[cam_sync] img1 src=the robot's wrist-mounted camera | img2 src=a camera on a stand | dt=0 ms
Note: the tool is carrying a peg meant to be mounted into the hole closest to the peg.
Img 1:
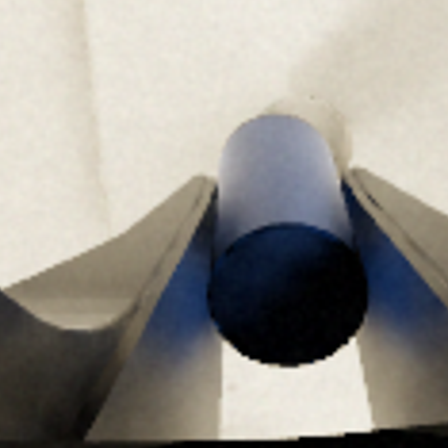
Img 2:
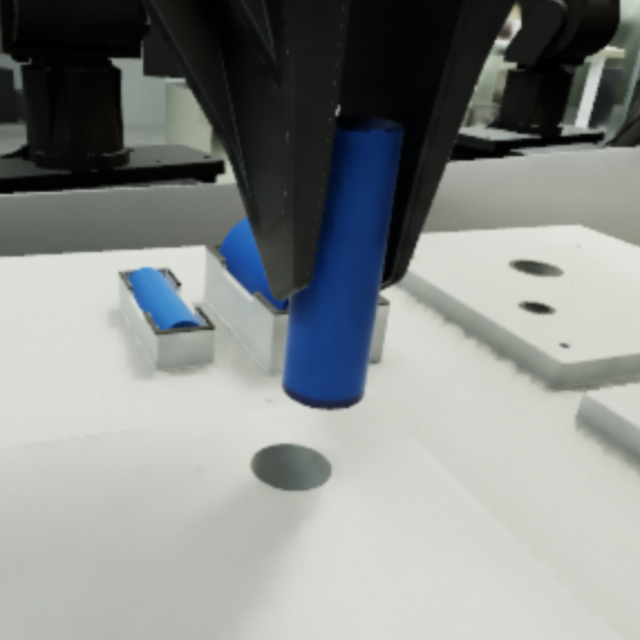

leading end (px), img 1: x=276, y=166
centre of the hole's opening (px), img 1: x=299, y=148
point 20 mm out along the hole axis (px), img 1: x=305, y=183
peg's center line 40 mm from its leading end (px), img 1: x=283, y=263
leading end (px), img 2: x=322, y=390
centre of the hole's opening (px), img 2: x=291, y=465
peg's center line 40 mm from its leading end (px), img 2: x=348, y=183
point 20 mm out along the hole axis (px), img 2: x=299, y=381
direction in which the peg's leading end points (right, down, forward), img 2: [-0.06, 0.89, 0.46]
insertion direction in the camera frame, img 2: [-0.06, 0.89, 0.46]
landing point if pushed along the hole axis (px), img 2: x=313, y=469
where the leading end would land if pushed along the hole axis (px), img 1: x=273, y=135
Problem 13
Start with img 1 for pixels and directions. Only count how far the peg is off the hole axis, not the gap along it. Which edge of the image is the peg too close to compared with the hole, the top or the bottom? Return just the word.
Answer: top
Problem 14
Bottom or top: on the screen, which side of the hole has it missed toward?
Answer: top
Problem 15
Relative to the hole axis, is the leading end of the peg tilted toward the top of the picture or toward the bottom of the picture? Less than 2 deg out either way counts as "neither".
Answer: neither
